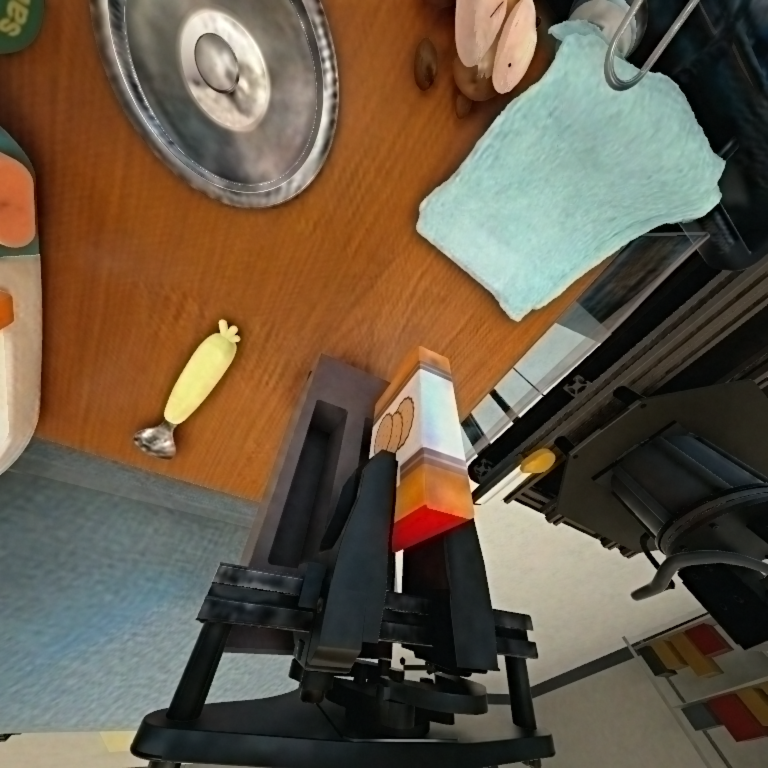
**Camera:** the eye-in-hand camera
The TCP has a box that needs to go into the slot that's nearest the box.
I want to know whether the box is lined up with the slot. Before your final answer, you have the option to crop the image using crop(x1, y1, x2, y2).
crop(210, 350, 540, 680)
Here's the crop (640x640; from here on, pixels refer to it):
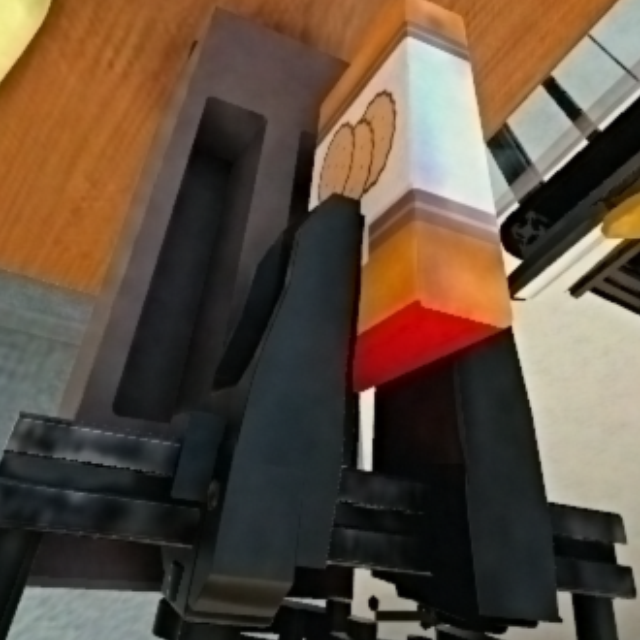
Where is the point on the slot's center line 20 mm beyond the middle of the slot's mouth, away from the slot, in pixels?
(357, 233)
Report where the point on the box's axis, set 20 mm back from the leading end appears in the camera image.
(376, 185)
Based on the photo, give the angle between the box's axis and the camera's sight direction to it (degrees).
36
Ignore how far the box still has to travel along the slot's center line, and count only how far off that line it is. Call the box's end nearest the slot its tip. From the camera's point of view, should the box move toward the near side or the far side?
Toward the near side.
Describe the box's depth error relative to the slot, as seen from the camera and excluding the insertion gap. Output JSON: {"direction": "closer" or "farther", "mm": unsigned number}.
{"direction": "farther", "mm": 7}
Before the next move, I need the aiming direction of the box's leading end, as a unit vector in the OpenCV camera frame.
[-0.43, 0.62, 0.65]
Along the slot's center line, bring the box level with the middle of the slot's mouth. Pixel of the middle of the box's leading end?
(325, 232)
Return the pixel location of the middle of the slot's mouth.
(316, 261)
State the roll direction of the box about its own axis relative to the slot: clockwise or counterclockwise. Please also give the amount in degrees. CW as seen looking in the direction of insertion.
1° clockwise
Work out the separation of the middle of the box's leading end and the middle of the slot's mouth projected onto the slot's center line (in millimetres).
7
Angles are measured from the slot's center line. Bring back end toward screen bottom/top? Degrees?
Toward screen bottom, 4°
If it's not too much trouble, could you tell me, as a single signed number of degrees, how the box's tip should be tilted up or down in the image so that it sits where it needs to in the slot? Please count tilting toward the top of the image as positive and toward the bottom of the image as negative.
+4°
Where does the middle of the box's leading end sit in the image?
(337, 223)
